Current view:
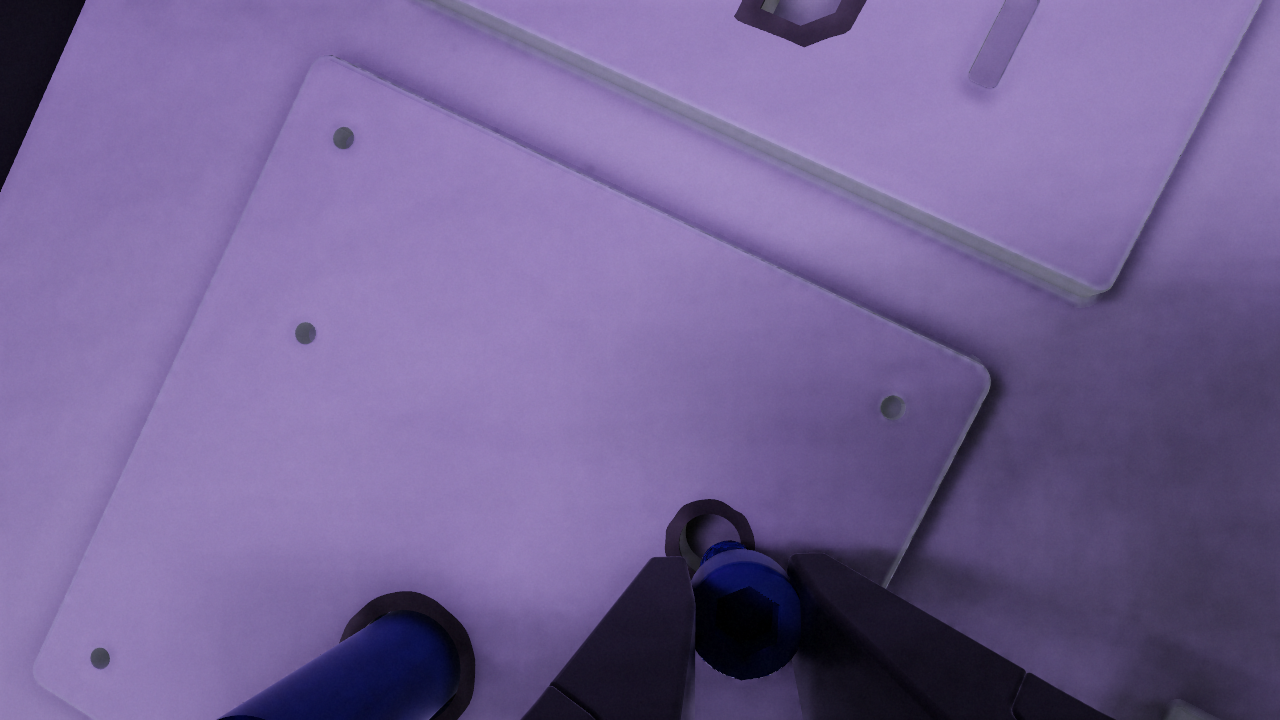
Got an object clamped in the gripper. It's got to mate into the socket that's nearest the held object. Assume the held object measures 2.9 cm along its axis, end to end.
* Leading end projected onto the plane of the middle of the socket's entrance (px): [729, 568]
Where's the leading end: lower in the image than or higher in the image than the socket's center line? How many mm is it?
Lower, 3.2 mm
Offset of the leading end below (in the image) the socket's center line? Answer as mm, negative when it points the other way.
3.2
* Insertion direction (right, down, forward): [0.15, 0.02, 0.99]
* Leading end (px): [728, 569]
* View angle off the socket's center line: 12 deg
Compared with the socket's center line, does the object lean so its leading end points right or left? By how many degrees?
Left, 6 deg
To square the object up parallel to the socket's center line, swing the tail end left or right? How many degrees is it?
Left, 6 deg
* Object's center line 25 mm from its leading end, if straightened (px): [716, 616]
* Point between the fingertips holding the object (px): [724, 598]
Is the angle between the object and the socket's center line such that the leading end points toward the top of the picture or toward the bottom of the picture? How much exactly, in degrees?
Down, 1 deg
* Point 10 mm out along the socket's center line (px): [703, 559]
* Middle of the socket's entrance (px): [709, 545]
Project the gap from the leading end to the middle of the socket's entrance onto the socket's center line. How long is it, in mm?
Hard to tell from nearly end-on: probably 0 to 9 mm. A look from the side would settle it.
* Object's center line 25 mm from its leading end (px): [740, 613]
